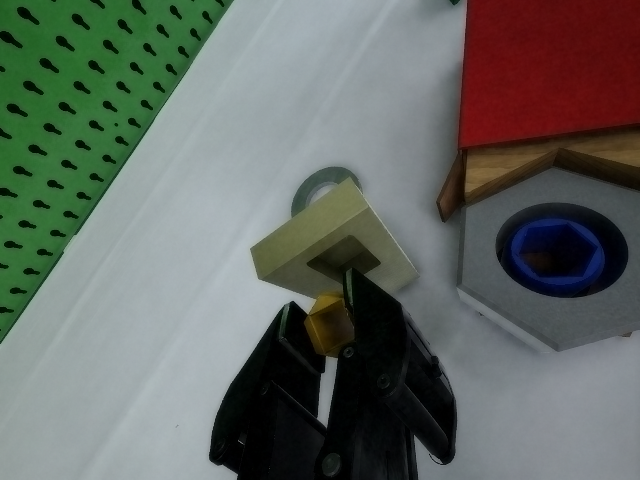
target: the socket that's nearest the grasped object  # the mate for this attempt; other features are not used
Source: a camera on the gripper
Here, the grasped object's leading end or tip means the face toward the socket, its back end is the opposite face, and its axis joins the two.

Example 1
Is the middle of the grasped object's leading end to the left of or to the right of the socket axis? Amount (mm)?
Left, 11.0 mm
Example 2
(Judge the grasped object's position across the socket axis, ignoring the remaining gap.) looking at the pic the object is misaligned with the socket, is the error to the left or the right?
to the left
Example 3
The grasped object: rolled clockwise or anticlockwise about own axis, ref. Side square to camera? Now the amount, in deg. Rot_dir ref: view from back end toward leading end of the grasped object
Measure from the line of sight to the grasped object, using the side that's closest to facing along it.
Anticlockwise, 19°
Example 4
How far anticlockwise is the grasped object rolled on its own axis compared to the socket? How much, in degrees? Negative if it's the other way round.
2
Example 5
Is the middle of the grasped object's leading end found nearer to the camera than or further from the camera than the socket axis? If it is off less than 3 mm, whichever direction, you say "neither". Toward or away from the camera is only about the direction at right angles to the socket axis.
Nearer
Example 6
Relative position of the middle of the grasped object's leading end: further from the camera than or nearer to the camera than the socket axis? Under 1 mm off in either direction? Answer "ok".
Nearer
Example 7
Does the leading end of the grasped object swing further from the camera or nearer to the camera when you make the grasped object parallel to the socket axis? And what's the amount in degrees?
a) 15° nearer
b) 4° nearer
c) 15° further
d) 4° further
c
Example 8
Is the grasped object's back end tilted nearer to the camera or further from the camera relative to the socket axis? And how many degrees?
Further, 15°
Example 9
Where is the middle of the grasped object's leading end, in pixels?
(337, 291)
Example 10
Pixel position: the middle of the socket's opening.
(347, 263)
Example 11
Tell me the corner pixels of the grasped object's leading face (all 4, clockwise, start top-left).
(312, 296), (323, 290), (355, 287), (347, 291)
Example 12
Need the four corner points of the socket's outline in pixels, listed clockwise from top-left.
(304, 264), (351, 233), (382, 263), (345, 285)
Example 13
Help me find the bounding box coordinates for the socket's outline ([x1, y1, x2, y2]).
[304, 233, 382, 285]
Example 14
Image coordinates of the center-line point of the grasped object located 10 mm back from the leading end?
(346, 309)
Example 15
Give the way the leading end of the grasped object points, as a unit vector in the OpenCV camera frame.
[-0.41, -0.86, 0.31]
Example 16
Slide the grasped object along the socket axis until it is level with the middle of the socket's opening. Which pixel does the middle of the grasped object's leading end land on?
(327, 269)
